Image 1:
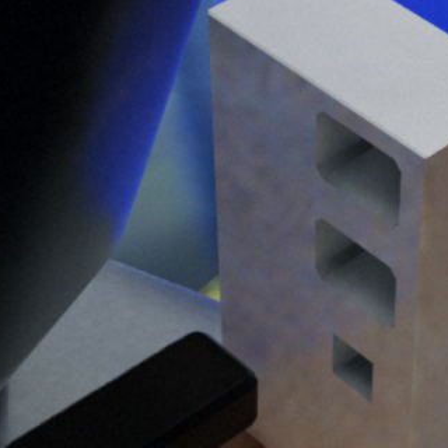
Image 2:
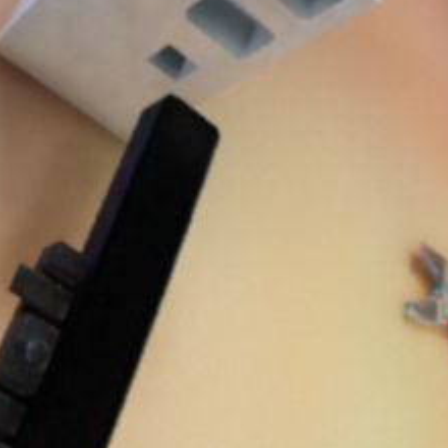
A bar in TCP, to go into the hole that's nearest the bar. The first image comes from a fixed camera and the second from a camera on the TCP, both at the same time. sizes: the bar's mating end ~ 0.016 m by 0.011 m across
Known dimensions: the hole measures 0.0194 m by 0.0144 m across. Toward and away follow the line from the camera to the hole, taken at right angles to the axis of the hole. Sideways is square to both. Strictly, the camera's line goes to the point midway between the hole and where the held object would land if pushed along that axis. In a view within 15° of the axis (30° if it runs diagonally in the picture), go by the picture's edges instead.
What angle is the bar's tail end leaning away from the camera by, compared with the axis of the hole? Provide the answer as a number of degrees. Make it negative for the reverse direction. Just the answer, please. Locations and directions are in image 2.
-1
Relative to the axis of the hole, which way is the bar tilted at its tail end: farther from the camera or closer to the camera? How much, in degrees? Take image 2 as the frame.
closer, 1°
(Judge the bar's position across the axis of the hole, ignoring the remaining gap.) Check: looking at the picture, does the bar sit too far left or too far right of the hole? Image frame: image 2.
Too far left
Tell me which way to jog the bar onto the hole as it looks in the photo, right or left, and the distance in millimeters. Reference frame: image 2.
Right, 2 millimeters
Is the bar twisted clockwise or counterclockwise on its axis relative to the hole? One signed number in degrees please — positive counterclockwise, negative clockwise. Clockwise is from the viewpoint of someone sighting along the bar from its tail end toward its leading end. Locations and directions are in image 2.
-1
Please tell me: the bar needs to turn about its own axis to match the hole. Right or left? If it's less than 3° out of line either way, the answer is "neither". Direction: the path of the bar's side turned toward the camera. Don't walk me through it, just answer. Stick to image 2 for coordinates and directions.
neither
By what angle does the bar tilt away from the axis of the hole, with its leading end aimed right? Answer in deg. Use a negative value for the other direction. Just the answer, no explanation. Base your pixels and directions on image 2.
0
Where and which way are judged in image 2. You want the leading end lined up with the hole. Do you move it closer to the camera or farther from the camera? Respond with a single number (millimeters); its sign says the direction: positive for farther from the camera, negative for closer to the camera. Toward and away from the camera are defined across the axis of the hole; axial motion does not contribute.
-4
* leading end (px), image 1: x=231, y=371
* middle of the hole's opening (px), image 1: x=354, y=273
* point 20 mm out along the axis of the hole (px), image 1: x=265, y=332
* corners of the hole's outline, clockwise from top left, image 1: x=315, y=213, x=396, y=272, x=393, y=333, x=315, y=274
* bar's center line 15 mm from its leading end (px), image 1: x=157, y=418
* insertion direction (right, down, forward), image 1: [0.70, -0.43, 0.58]
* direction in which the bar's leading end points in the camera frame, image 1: [0.70, -0.41, 0.59]
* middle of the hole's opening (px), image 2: x=229, y=25
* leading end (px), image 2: x=184, y=116
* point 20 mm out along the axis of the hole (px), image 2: x=205, y=87
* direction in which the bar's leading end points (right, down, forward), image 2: [0.34, -0.81, 0.48]
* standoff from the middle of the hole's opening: 27 mm
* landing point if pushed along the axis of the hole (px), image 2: x=217, y=31
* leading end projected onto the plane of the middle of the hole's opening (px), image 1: x=352, y=289
